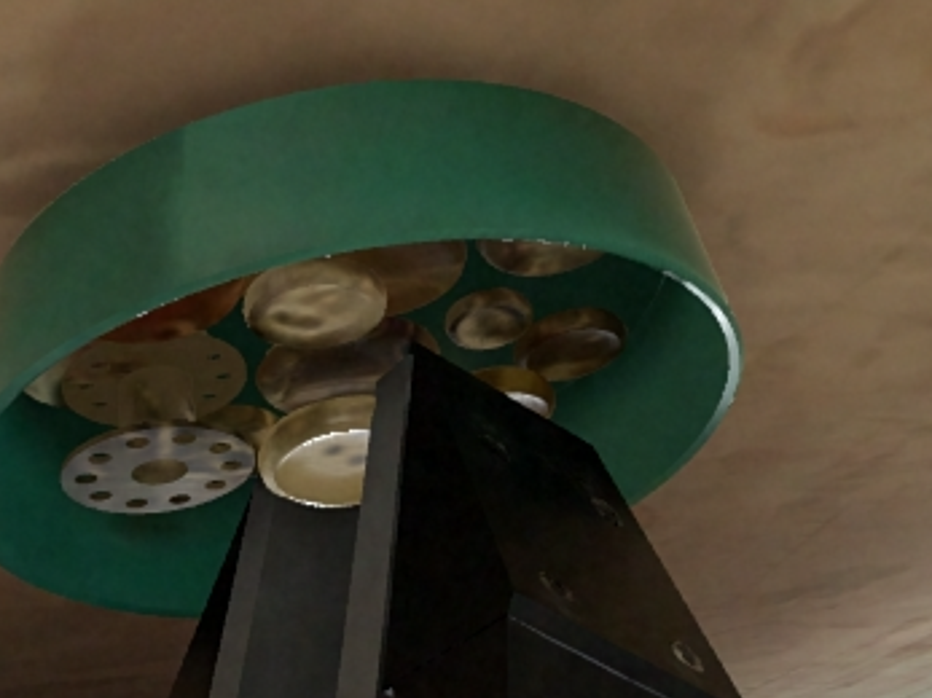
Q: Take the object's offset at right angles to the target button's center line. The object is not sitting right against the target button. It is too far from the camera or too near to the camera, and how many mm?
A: Too near to the camera, by 5.7 mm.

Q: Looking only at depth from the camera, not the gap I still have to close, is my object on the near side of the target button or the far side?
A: It's on the near side.

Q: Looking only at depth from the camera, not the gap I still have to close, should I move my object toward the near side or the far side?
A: Toward the far side.

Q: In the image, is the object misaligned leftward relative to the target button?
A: Yes

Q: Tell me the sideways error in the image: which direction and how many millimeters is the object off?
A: Left, 1.4 mm

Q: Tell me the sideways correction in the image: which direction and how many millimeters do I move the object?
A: Right, 1.4 mm

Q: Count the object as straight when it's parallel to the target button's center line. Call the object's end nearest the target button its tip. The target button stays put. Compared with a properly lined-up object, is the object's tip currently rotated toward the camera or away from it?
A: The tip is rotated 4.0° away from the camera.

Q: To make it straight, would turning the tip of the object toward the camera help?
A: Yes

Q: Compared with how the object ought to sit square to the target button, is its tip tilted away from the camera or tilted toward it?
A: Away from the camera

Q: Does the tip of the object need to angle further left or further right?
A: Further left

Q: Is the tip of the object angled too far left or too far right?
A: Too far right

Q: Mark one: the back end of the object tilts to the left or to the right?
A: left
